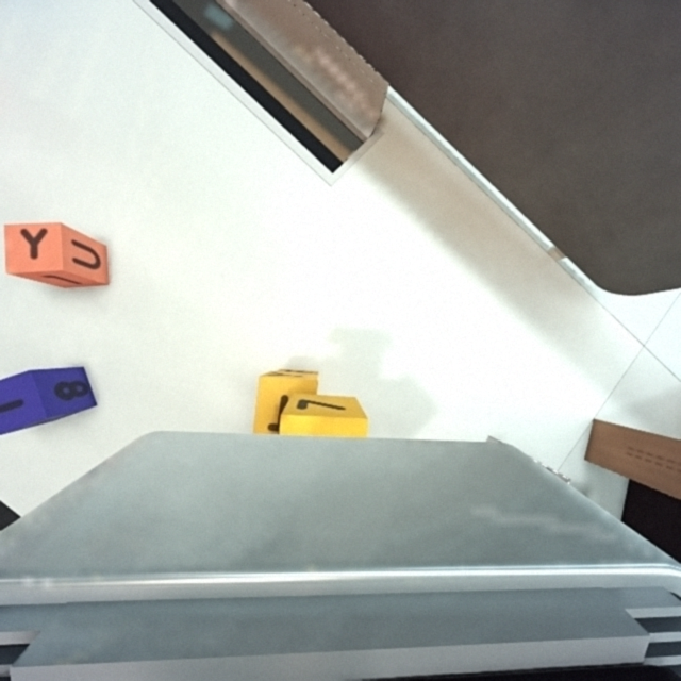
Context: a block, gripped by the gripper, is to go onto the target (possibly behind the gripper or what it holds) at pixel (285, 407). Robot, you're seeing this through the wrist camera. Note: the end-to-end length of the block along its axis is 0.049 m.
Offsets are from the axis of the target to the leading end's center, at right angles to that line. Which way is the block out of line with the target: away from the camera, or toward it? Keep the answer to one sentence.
It is out of line away from the camera.

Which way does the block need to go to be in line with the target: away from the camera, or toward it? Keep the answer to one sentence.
It needs to go toward the camera.

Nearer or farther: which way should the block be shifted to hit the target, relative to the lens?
Nearer

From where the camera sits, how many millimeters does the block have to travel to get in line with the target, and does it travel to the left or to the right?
32 mm, to the left

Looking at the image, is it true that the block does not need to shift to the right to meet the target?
Yes

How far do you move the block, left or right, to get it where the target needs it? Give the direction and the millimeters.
32 mm left
